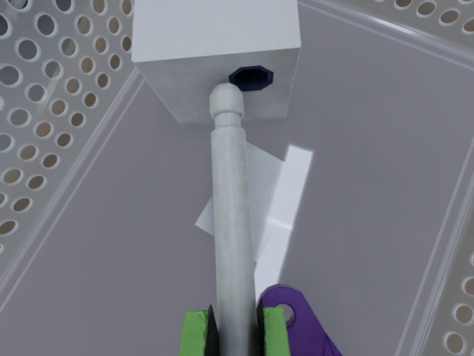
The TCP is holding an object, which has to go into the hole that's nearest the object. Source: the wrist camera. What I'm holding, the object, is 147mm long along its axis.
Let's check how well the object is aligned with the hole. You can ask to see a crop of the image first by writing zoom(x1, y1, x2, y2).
zoom(150, 40, 310, 200)
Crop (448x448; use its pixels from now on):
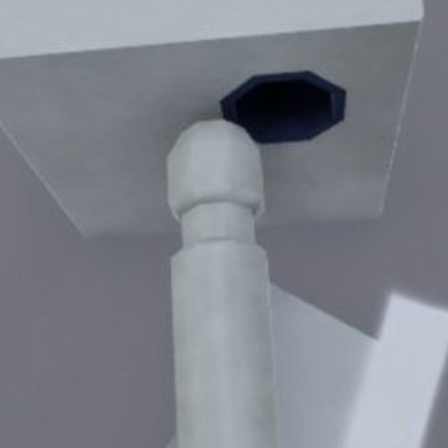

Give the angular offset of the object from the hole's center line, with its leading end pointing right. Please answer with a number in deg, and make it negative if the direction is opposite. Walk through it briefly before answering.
Leading end at (213, 135)
30 mm back along its center line: (225, 354)
If it were straight, that would be at (220, 353)
The difference has a component of 4.7 px right
At about 7.97 px/mm, that's 4.7 / 7.97 = 0.6 mm
Its rear end leans asin(0.6 / 30) = 1° that way, so its leading end points left
Answer: -1

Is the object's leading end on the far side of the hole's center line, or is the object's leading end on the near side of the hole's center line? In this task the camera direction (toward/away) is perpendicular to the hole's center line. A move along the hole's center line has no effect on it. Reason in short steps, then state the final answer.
Leading end at (213, 135), hole at (283, 110)
Gap along the axis ≈ 5.2 mm
Pushed straight in, it lands at (212, 100)
Its miss has a component of 13.4 px to the near side
Scale that way ≈ 4.19 px/mm
Offset = 13.4 / 4.19 = 3.2 mm
Answer: near side
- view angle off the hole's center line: 58°
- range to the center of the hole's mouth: 11.0 cm
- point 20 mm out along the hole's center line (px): (290, 246)
